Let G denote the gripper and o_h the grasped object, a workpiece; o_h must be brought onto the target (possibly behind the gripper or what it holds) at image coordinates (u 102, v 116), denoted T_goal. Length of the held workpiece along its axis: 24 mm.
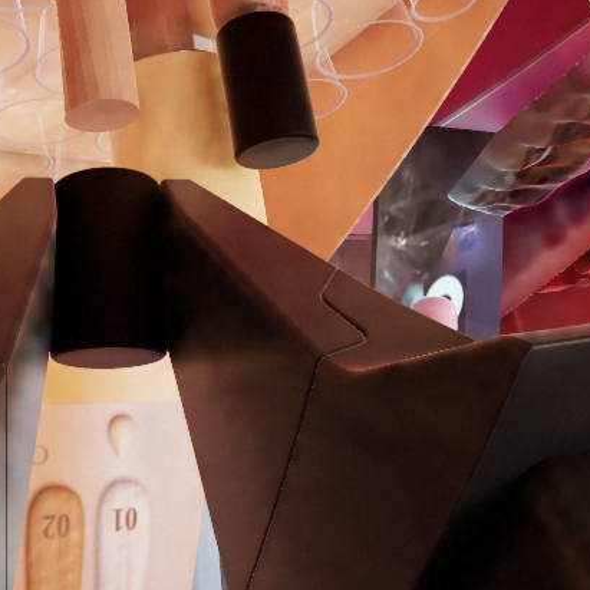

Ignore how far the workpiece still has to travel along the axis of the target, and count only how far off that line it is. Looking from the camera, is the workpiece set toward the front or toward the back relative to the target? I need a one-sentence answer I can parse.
It is set toward the front.
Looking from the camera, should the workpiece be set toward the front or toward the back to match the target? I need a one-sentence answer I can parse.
It should be set toward the back.
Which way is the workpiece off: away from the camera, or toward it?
toward
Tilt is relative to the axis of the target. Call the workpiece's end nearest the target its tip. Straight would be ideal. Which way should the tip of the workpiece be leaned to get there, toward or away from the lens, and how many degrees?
Toward the lens, 3.1°
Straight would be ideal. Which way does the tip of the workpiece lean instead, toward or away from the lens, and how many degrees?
Away from the lens, 3.1°
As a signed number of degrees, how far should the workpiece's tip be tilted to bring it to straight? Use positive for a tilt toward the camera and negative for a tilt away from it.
+3.1°
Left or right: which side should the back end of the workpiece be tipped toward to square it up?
Right
